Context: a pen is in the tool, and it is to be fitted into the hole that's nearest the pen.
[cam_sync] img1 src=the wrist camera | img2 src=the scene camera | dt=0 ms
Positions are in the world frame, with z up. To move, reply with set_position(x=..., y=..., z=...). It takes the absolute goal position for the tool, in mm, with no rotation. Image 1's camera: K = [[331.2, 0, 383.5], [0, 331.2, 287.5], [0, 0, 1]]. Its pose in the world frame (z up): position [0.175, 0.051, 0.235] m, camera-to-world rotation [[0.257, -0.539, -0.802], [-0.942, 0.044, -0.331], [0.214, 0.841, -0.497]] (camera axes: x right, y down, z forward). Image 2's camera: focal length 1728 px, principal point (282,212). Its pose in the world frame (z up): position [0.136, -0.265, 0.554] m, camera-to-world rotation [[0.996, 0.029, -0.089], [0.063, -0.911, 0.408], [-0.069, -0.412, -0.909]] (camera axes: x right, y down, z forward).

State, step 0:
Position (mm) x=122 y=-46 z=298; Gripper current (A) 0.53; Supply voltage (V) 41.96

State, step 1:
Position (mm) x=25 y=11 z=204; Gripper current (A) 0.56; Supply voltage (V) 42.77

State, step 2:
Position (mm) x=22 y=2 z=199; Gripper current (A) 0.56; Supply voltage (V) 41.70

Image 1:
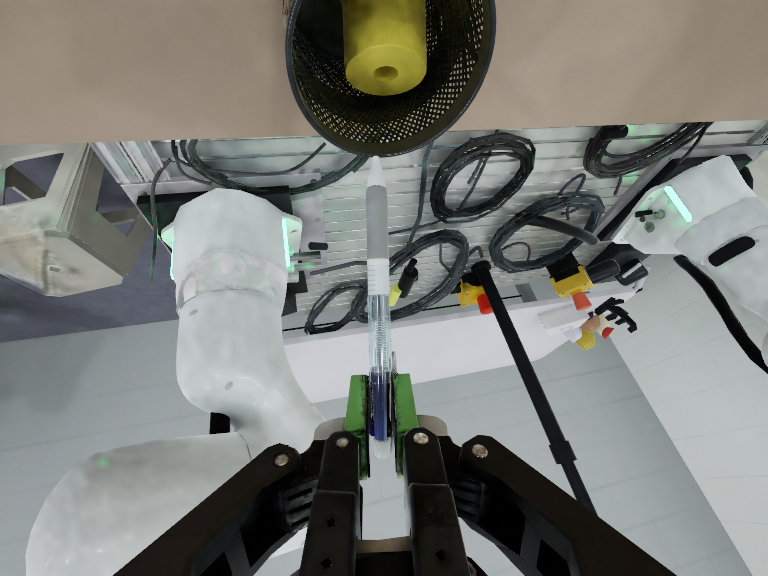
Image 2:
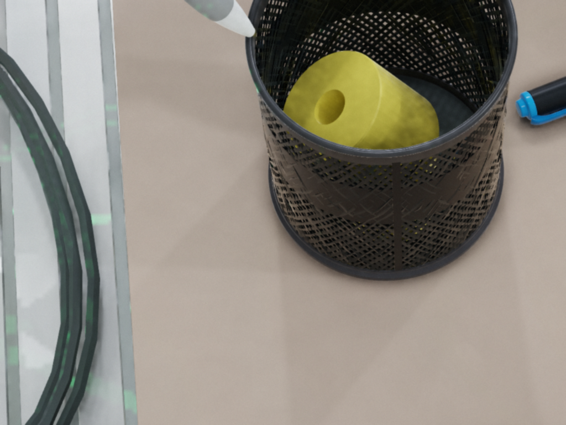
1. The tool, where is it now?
x=22 y=2 z=199

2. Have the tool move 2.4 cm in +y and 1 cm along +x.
set_position(x=32, y=26, z=199)
